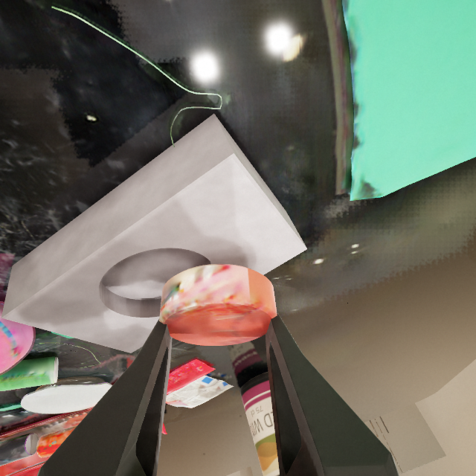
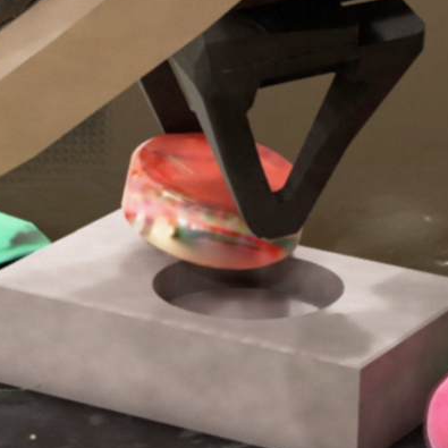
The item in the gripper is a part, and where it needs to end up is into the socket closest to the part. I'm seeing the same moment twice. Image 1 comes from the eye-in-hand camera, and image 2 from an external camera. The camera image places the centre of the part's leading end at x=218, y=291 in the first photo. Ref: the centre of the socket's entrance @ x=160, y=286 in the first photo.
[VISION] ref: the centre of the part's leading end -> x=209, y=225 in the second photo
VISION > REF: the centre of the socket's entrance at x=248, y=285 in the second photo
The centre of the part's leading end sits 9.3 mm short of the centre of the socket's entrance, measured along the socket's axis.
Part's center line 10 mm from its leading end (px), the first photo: x=218, y=310
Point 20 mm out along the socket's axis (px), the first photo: x=166, y=323
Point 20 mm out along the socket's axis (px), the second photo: x=249, y=218
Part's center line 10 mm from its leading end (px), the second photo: x=216, y=195
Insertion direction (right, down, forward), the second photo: [-0.03, 0.94, 0.34]
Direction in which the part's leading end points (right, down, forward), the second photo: [-0.21, 0.85, 0.48]
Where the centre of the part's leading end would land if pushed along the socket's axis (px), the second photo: x=209, y=255
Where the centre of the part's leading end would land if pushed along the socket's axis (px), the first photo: x=213, y=275

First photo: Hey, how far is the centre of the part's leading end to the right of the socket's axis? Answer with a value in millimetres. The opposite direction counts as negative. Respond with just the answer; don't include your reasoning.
26.1

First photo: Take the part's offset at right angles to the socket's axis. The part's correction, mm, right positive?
-26.1 mm

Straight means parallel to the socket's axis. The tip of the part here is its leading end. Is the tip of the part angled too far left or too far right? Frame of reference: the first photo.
Too far right

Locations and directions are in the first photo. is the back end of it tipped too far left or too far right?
left

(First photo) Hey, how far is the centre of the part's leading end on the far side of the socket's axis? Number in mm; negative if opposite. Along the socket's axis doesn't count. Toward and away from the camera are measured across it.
1.8

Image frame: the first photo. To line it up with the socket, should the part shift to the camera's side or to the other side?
the camera's side

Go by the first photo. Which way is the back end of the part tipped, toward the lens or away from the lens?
Away from the lens

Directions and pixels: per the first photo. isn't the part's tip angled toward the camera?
yes

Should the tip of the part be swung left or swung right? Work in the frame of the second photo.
It should be swung right.

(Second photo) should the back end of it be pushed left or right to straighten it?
left
